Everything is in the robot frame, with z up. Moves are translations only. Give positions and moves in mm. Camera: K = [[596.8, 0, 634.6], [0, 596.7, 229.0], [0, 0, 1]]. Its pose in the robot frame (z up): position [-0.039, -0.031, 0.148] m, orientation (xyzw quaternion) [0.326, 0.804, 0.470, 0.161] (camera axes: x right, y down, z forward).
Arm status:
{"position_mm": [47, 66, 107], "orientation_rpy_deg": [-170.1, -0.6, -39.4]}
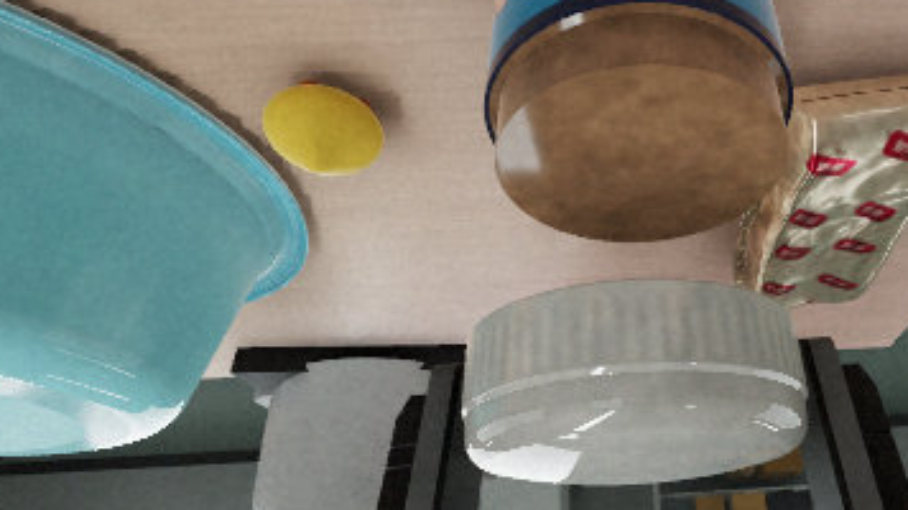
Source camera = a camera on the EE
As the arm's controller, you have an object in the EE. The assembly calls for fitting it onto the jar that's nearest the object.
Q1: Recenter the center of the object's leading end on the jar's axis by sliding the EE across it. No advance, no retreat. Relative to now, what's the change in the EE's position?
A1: [-17, -14, 0]
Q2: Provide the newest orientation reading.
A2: [-170.1, -0.6, -39.4]
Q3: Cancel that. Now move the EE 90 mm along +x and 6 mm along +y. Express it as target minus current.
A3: [90, 6, 0]
